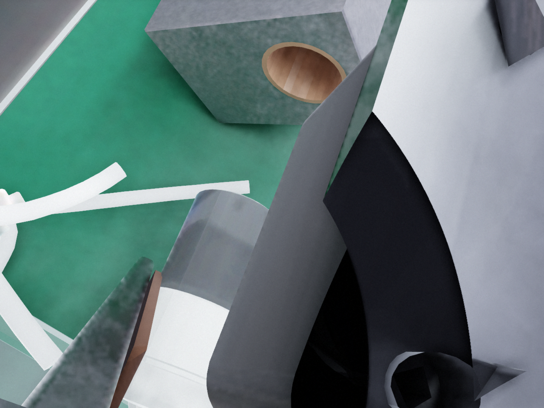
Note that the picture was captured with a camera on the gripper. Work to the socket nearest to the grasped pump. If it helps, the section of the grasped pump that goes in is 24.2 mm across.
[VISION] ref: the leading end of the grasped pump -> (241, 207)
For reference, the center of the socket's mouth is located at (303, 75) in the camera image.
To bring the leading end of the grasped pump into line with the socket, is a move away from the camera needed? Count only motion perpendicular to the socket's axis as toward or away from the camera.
Yes
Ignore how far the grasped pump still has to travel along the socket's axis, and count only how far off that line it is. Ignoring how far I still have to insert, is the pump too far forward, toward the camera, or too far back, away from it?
It's too far forward.
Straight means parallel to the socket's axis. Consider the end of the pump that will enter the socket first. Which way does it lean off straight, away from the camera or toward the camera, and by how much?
Away from the camera, 3.7°
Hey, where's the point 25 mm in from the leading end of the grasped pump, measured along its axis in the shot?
(206, 293)
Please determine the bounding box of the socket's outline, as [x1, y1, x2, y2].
[266, 46, 341, 100]
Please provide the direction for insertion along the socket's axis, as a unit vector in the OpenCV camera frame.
[0.32, -0.88, 0.36]
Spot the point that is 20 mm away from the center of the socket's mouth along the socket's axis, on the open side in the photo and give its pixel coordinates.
(285, 123)
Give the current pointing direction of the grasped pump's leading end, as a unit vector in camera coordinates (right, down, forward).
[0.32, -0.85, 0.42]
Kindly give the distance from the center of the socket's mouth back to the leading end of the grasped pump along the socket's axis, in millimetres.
56.5
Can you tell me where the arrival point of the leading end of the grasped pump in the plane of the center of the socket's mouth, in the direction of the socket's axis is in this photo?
(304, 48)
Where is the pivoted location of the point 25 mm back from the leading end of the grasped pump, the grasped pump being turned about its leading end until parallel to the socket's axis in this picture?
(206, 294)
